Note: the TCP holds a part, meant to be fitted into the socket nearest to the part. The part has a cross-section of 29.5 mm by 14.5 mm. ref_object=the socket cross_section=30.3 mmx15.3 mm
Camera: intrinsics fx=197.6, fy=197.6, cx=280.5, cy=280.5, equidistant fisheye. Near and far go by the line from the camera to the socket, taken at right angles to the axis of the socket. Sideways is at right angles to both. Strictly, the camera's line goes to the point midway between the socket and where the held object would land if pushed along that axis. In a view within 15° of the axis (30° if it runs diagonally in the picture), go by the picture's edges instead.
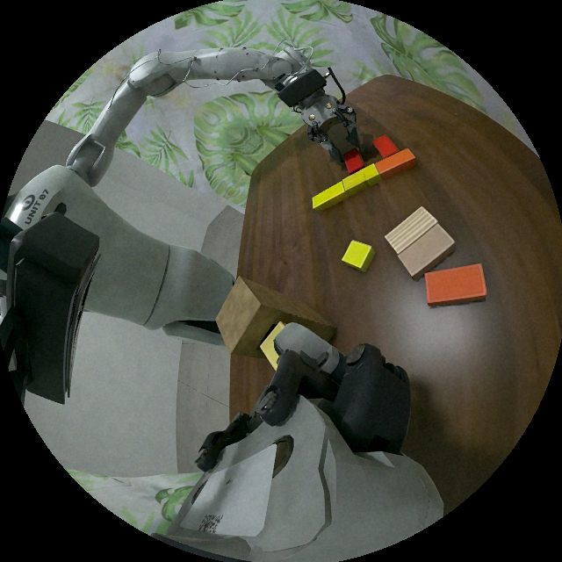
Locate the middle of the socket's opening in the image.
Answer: (270, 338)
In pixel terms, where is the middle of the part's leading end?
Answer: (274, 336)
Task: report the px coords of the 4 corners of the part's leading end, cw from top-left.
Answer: (279, 320), (290, 325), (270, 350), (259, 346)
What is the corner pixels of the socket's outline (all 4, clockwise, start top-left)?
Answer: (272, 323), (285, 326), (268, 351), (255, 349)
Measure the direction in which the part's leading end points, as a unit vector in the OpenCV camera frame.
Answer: [-0.47, -0.40, 0.78]
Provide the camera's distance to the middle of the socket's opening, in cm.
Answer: 17.9 cm
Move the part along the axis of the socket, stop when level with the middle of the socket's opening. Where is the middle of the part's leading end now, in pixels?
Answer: (273, 333)
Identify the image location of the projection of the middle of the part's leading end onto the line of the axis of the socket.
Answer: (271, 340)
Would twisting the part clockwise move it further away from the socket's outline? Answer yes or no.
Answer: Yes
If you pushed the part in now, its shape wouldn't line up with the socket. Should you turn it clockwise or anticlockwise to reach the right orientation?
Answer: Turn it anticlockwise.
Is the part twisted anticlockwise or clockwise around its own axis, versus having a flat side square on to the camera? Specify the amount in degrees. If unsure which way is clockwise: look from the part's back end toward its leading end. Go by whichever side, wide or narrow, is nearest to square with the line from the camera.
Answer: 21 deg anticlockwise
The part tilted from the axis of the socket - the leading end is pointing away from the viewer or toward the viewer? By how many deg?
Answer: 2 deg away
